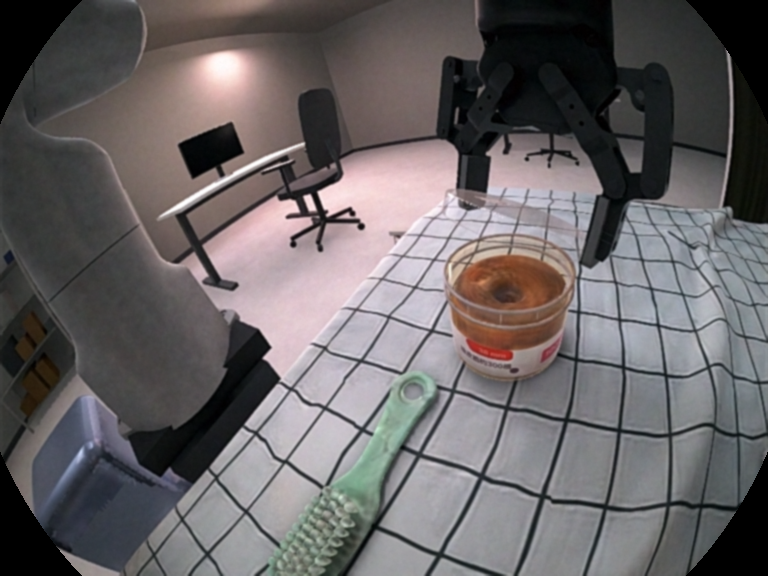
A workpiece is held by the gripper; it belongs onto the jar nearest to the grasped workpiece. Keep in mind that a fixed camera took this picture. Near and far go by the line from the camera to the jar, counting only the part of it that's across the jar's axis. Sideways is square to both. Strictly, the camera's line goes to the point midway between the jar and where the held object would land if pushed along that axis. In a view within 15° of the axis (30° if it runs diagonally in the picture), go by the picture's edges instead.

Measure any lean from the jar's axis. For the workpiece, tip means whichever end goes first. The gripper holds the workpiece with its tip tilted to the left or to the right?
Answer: The tip is tilted to the left.
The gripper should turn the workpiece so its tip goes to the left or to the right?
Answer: So the tip goes to the right.
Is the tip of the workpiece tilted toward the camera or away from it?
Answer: toward
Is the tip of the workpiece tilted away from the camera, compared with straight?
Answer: No
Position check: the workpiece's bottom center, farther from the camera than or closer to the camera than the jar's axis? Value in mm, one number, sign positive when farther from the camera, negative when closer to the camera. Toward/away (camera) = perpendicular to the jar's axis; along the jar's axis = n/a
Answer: 2.4
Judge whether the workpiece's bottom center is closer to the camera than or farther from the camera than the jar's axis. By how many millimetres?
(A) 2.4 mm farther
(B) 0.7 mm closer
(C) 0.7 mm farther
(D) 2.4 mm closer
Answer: A
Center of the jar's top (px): (509, 265)
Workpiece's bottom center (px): (513, 229)
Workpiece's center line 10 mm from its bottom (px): (518, 212)
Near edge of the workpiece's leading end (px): (523, 251)
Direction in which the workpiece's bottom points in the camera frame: [-0.15, 0.87, 0.47]
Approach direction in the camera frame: [0.25, 0.78, 0.57]
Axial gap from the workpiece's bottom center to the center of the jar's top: 23.0 mm
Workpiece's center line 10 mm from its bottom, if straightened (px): (512, 213)
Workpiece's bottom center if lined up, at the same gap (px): (508, 231)
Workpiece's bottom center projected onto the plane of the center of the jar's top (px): (513, 262)
